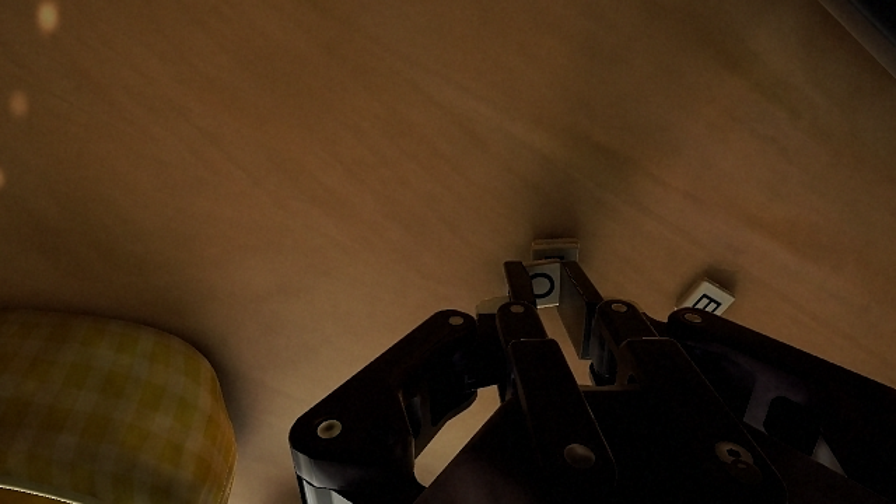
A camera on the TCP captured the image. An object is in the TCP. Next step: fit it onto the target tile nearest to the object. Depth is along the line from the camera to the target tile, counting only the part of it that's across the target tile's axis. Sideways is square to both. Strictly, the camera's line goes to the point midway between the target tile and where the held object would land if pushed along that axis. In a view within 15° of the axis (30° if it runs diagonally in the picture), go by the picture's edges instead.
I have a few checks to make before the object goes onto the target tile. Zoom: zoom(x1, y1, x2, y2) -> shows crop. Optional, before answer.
zoom(470, 210, 620, 360)
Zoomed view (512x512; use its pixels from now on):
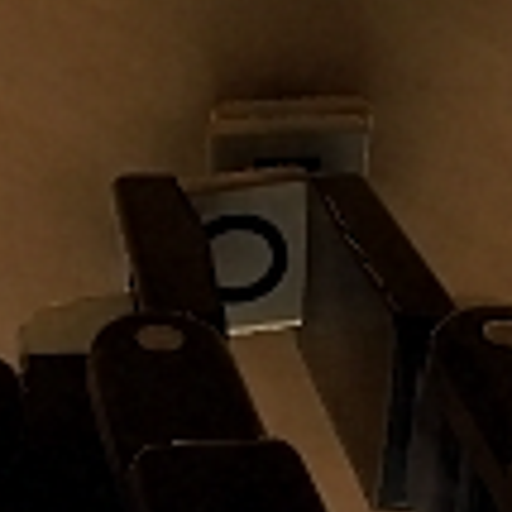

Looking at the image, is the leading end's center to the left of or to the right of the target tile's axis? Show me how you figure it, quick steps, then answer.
Leading end at x=230, y=248, target tile at x=286, y=200
Gap along the axis ≈ 4.3 mm
Pushed straight on, it lands at x=222, y=230
Its miss has a component of 71.1 px to the left
Scale that way ≈ 8.5 px/mm
Offset = 71.1 / 8.5 = 8.4 mm
Answer: left

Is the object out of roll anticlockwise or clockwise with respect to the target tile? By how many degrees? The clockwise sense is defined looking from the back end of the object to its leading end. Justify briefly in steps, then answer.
Across its leading end, its midline runs from x=150, y=258 to x=310, y=237
Matched to the target tile, that would run from x=150, y=250 to x=310, y=245
So it's rolled about 6° anticlockwise
Answer: anticlockwise, 6°

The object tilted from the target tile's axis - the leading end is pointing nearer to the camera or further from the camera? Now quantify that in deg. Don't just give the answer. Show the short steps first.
If it were straight, the object would be seen about 31° from end-on
It's seen about 22° from end-on
Its back end leans 31 - 22 = 9° nearer to the camera, so its leading end points further from the camera
Answer: further, 9°

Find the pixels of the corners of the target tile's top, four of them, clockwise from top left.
x=210, y=131, x=372, y=124, x=359, y=265, x=204, y=272

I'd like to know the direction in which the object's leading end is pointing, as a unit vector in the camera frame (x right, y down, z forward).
[0.02, -0.26, 0.97]

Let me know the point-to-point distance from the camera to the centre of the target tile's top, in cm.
17.8 cm

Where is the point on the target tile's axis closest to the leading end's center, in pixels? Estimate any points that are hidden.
x=295, y=216
